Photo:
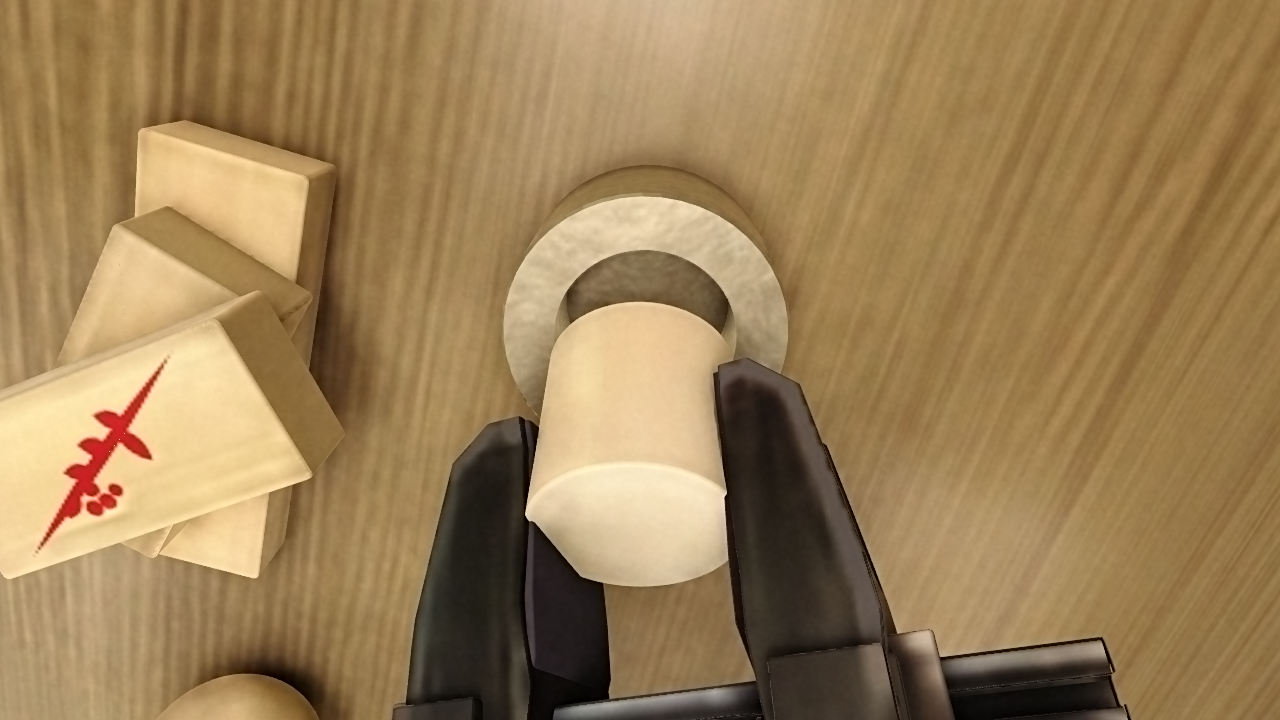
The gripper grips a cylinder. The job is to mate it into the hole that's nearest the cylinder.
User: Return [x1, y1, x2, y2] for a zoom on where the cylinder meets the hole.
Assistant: [420, 170, 880, 630]
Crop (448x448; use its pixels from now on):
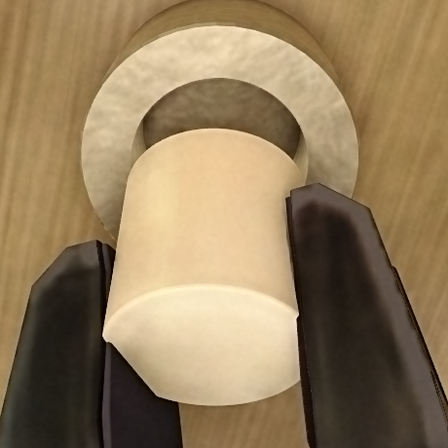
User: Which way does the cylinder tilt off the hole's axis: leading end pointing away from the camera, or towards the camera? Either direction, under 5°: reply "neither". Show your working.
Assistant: If it were straight, the cylinder would be seen about 24° from end-on
It's seen about 46° from end-on
Its tail end leans 46 - 24 = 22° away from the camera, so its leading end points towards the camera
Final answer: Towards
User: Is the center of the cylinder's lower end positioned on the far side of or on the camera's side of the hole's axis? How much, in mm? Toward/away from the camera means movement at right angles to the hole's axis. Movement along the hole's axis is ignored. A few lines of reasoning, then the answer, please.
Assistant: Leading end at (216,195), hole at (219,164)
Gap along the axis ≈ 8.3 mm
Pushed straight in, it lands at (217,176)
Its miss has a component of 11.6 px away from the camera
Scale that way ≈ 5.39 px/mm
Offset = 11.6 / 5.39 = 2.2 mm
Final answer: Far side, 2.2 mm
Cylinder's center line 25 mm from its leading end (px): (210,323)
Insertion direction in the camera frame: [0.03, -0.39, 0.92]
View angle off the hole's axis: 21°
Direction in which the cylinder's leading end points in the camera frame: [0.03, -0.71, 0.71]
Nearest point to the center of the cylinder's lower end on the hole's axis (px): (217,183)
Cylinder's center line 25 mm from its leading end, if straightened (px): (210,270)
